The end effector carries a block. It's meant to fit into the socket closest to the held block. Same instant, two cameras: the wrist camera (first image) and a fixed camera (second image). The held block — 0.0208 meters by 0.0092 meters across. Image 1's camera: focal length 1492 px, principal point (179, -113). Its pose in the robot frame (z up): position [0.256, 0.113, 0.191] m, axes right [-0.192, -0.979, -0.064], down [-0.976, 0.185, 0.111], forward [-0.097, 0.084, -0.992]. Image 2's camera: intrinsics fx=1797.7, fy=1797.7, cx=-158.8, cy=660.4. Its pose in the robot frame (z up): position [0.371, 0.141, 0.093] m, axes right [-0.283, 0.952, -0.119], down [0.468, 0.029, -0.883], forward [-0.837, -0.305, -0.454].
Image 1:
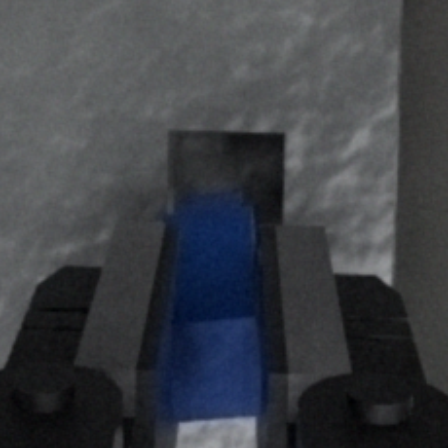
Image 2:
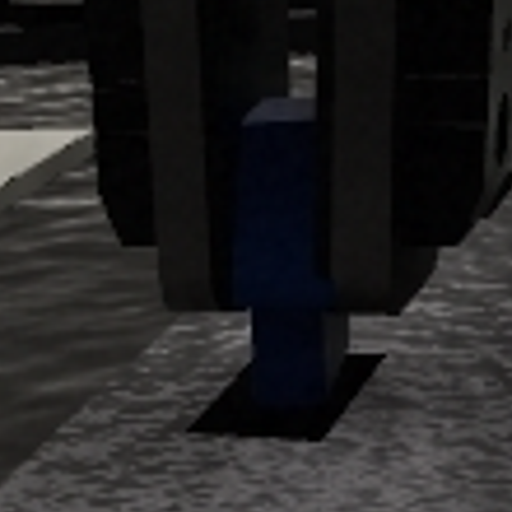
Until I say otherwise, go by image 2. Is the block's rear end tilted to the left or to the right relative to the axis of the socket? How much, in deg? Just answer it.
Left, 1°

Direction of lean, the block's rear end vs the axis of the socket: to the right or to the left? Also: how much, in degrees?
Left, 1°

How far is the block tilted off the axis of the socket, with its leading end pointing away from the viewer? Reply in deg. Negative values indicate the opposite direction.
0

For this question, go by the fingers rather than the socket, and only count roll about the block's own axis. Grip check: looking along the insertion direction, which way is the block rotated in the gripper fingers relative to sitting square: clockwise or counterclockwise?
Counterclockwise

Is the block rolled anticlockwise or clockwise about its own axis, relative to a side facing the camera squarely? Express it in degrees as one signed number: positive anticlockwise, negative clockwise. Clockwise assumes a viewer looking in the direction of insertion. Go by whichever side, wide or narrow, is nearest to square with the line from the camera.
-9

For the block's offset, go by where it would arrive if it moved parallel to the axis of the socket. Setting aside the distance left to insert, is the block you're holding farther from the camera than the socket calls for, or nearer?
Farther

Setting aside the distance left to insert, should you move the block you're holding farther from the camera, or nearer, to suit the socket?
Nearer

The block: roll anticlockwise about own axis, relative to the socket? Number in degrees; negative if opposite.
7

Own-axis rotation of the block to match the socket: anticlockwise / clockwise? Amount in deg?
Clockwise, 7°

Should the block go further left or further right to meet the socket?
left

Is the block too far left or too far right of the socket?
right
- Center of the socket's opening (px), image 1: (224, 239)
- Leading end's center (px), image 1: (220, 272)
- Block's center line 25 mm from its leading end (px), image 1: (214, 368)
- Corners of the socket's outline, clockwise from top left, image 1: (168, 129), (285, 132), (280, 347), (165, 343)
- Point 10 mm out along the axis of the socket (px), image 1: (221, 272)
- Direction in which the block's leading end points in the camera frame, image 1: [0.05, -0.10, 0.99]
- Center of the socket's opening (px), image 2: (289, 392)
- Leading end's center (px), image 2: (303, 374)
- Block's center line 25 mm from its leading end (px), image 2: (298, 113)
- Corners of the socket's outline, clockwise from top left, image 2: (261, 348), (387, 354), (321, 442), (183, 433)
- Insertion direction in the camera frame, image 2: [0.12, 0.88, 0.45]
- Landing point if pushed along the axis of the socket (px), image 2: (303, 380)
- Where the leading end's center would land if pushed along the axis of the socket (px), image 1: (220, 270)

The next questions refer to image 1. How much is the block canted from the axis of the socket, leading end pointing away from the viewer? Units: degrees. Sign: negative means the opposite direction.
1
